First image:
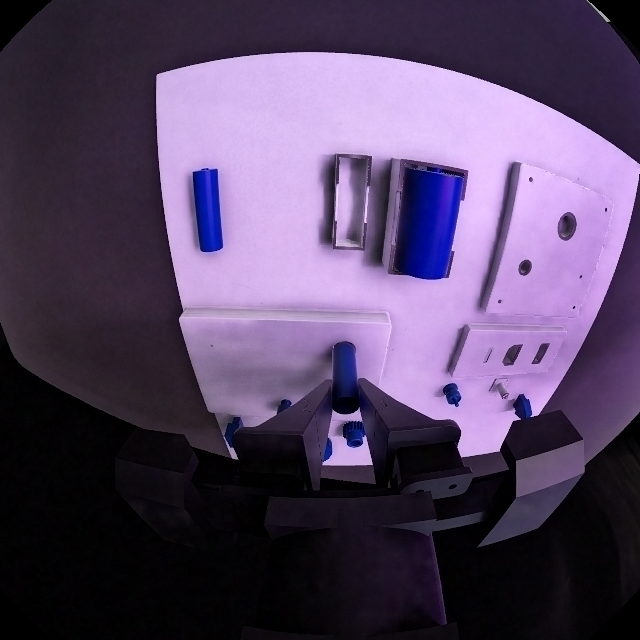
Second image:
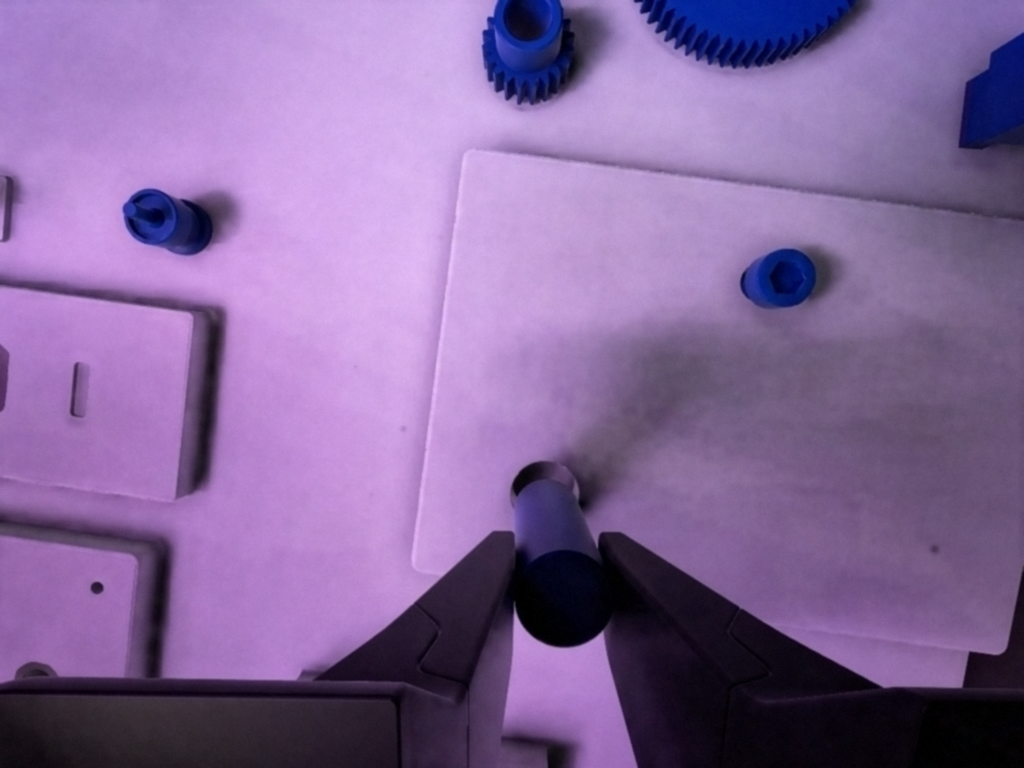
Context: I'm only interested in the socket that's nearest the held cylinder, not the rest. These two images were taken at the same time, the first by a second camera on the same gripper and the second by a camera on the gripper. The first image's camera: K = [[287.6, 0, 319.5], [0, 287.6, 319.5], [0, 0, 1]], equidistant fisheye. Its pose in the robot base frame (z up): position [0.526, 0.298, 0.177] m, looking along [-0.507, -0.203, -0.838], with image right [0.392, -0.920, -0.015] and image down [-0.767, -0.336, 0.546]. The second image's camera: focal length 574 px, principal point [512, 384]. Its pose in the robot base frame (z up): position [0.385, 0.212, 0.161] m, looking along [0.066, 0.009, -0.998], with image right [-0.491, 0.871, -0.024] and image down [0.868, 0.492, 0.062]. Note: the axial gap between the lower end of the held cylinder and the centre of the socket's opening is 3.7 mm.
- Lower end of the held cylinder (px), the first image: [343, 351]
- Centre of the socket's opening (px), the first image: [344, 351]
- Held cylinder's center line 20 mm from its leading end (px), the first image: [344, 371]
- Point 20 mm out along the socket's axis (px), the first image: [345, 370]
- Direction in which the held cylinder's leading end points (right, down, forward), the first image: [0.03, -0.55, 0.83]
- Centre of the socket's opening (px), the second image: [544, 494]
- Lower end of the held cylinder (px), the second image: [546, 510]
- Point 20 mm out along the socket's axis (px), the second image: [547, 518]
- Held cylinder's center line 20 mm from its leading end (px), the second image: [551, 537]
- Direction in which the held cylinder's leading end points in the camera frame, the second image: [0.00, -0.06, 1.00]
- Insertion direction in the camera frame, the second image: [0.02, -0.06, 1.00]
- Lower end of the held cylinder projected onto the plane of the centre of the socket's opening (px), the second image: [545, 506]
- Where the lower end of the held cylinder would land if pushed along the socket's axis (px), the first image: [343, 347]
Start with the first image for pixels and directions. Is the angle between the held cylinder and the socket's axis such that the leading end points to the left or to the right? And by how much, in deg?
1° right
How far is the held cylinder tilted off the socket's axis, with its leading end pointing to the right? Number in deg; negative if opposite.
1
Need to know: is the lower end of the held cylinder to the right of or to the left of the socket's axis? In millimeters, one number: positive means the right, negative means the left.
-0.2
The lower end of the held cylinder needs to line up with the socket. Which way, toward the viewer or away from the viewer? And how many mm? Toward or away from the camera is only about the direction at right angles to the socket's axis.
3.0 mm away
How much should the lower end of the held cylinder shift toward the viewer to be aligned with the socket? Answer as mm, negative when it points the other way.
-3.0
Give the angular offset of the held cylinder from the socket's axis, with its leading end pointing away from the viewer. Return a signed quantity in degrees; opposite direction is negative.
0
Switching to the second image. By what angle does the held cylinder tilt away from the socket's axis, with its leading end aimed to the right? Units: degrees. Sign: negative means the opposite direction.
-1
